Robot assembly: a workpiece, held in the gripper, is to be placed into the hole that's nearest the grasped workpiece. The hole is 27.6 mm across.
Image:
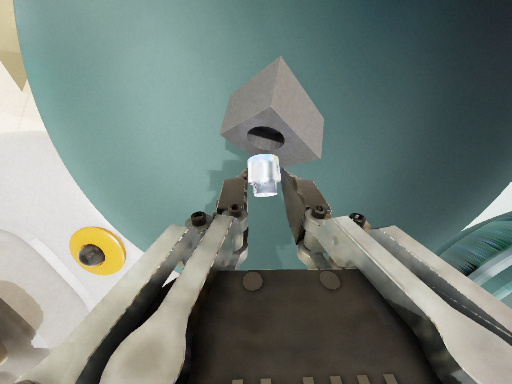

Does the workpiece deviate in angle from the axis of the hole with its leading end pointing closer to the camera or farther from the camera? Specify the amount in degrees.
6° closer
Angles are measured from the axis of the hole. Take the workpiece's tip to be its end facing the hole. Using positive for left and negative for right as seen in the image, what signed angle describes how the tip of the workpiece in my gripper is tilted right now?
15°
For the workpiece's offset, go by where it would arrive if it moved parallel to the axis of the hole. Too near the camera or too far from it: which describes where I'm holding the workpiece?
Too far from it.
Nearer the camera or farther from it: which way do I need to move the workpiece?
Nearer the camera.
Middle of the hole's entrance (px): [265, 139]
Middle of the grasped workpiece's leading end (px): [262, 158]
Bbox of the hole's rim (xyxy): [246, 126, 284, 150]
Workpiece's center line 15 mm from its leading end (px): [264, 179]
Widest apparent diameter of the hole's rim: 38 px
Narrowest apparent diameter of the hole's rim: 23 px
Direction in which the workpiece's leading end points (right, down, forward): [-0.07, -0.98, 0.19]
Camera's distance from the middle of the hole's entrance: 13.2 cm
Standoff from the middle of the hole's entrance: 14.2 mm
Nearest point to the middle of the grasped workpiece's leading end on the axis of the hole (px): [262, 156]
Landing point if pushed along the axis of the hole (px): [265, 142]
